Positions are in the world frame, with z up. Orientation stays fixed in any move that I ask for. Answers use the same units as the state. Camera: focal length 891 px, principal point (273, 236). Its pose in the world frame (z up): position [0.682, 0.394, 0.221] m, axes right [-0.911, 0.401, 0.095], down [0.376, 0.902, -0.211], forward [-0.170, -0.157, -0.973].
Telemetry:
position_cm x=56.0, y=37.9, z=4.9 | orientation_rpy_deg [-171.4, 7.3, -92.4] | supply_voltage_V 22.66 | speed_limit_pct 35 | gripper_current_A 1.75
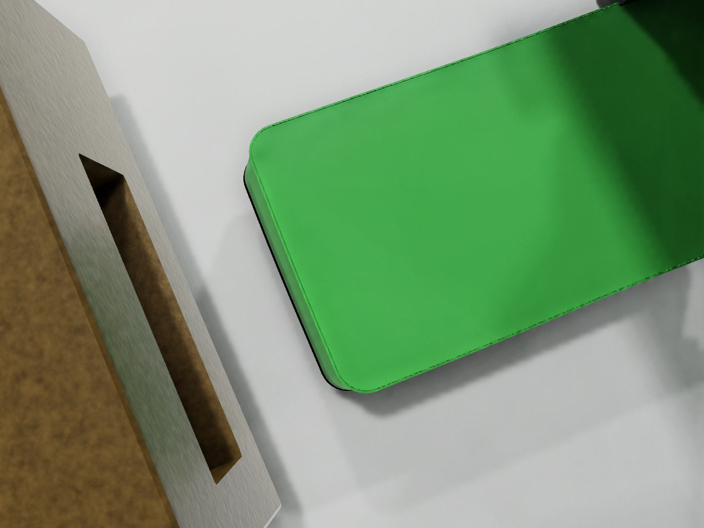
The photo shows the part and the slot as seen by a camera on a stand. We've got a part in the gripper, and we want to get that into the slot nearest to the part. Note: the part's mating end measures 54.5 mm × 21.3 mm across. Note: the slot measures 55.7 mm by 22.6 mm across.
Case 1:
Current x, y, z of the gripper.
x=56.0, y=37.9, z=4.9

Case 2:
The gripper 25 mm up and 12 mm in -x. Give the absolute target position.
x=54.8, y=37.9, z=7.4
